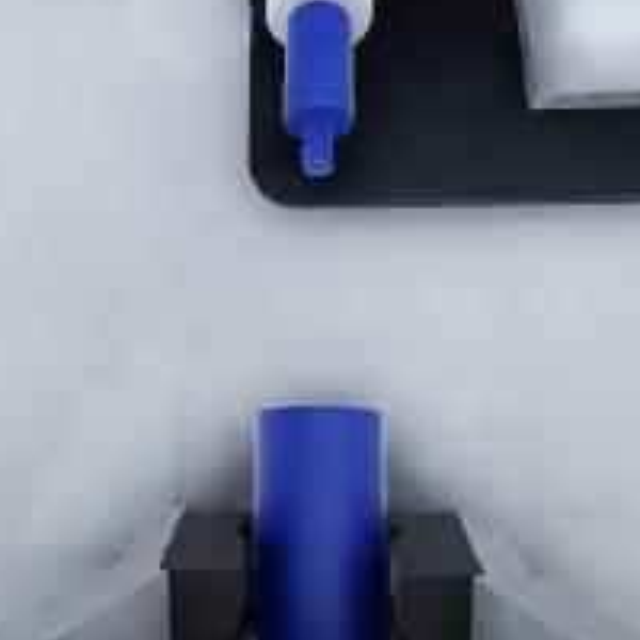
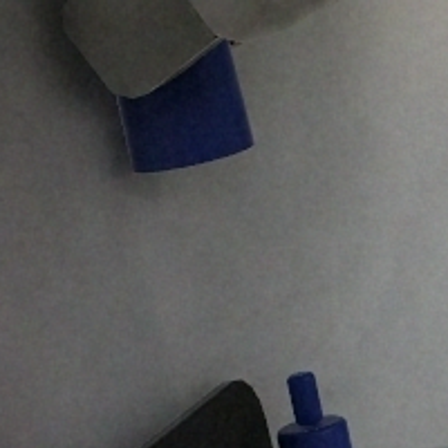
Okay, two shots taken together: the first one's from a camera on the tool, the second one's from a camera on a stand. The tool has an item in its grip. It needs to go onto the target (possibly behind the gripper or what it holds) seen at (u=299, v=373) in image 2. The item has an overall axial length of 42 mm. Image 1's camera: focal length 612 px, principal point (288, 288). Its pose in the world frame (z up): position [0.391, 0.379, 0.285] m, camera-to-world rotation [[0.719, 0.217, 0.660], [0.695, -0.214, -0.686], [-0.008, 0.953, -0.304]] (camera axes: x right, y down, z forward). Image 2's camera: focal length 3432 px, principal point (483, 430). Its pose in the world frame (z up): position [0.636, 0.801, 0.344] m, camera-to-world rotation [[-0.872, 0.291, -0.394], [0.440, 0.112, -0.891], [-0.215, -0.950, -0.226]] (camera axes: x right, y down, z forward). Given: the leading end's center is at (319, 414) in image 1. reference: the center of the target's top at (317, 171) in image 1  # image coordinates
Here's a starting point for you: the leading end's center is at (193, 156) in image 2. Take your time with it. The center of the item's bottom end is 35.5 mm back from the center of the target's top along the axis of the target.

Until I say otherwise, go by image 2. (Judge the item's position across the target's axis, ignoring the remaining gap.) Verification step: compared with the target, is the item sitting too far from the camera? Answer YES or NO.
YES
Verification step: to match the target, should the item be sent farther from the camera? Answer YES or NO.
NO
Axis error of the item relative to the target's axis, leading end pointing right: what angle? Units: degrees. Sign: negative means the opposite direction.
0
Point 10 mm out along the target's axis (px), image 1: (318, 231)
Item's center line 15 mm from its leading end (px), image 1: (319, 522)
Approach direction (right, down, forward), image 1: [0.01, -0.95, 0.30]
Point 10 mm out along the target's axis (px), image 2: (284, 310)
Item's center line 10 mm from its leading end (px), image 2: (178, 92)
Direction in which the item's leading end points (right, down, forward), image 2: [0.21, 0.95, 0.22]
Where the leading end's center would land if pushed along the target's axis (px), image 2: (247, 381)
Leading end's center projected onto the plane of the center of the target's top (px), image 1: (317, 196)
